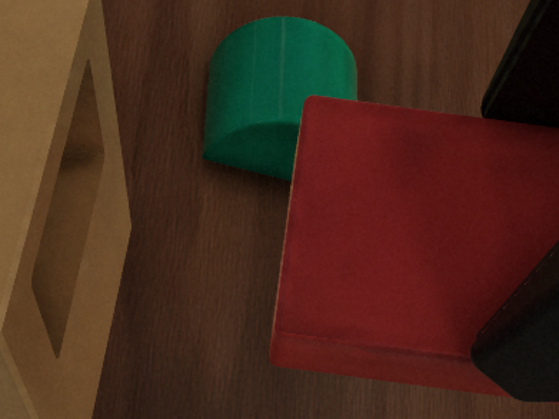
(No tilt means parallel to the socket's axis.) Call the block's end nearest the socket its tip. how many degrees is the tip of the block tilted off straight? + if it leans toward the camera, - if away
+2°
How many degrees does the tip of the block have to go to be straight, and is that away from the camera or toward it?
2°, away from the camera
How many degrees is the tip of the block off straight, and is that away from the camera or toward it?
2°, toward the camera
